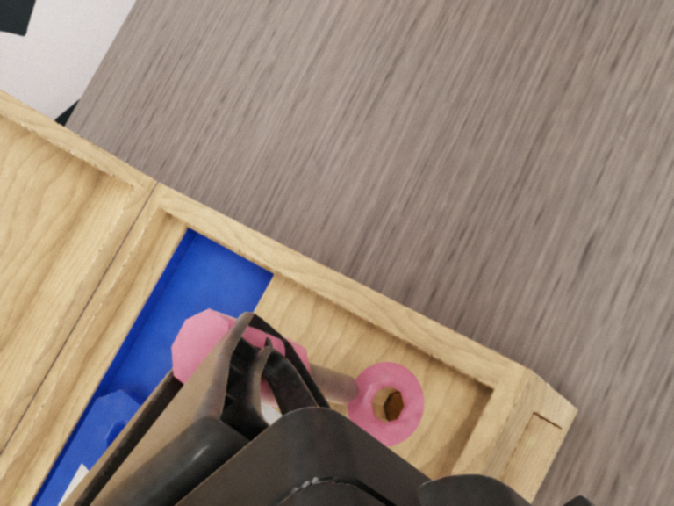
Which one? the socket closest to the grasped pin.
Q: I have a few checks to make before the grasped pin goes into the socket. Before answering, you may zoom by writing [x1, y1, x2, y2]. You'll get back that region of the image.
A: [270, 300, 440, 470]
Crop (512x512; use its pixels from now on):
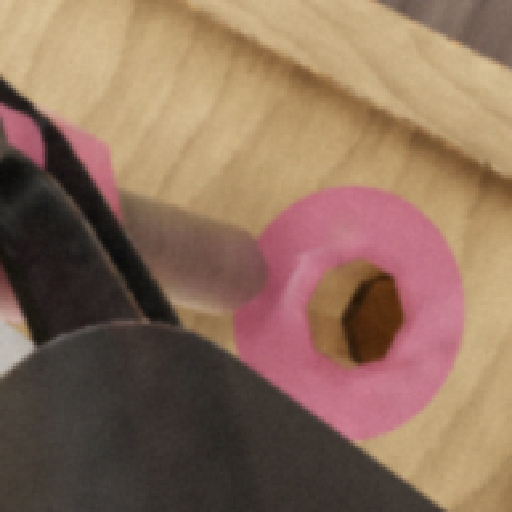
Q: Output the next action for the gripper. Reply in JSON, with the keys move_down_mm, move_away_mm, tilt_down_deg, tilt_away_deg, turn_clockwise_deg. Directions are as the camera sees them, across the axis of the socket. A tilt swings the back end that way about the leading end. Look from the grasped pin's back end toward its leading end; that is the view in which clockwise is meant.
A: {"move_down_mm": 0.3, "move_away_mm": -9.8, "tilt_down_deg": -1, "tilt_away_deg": -4, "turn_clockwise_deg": 0}
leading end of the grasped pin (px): [244, 274]
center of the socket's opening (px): [345, 310]
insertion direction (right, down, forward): [0.45, 0.32, 0.83]
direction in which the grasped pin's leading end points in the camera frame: [0.51, 0.31, 0.80]
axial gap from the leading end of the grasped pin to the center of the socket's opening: 1 mm
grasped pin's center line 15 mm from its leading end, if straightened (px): [166, 249]
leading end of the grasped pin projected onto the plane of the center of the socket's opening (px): [251, 276]
